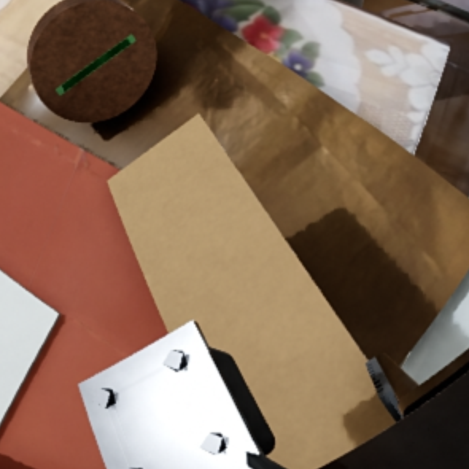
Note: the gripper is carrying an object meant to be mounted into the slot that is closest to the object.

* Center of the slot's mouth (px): (95, 64)
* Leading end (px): (153, 149)
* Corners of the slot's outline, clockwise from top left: (59, 86), (127, 37), (131, 43), (64, 92)
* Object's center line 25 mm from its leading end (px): (169, 180)
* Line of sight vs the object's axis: 45 deg
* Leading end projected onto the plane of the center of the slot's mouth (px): (92, 58)
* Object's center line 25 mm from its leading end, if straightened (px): (171, 175)
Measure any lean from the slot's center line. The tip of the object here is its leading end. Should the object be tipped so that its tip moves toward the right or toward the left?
Its tip should move toward the left.
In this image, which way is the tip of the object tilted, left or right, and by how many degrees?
Right, 2 degrees
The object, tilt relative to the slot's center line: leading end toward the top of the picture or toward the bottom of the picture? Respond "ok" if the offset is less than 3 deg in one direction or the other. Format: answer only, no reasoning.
Up
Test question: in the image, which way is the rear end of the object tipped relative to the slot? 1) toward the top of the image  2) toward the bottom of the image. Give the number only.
2
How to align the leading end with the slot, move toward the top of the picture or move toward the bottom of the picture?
Down
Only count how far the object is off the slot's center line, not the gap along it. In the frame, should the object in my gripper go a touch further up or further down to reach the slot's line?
down
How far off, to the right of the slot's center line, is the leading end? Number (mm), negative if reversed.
-1.8
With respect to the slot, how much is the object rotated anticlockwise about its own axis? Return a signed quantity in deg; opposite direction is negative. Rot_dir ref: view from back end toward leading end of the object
5
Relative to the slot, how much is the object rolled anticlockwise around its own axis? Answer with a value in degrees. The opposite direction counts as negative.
5
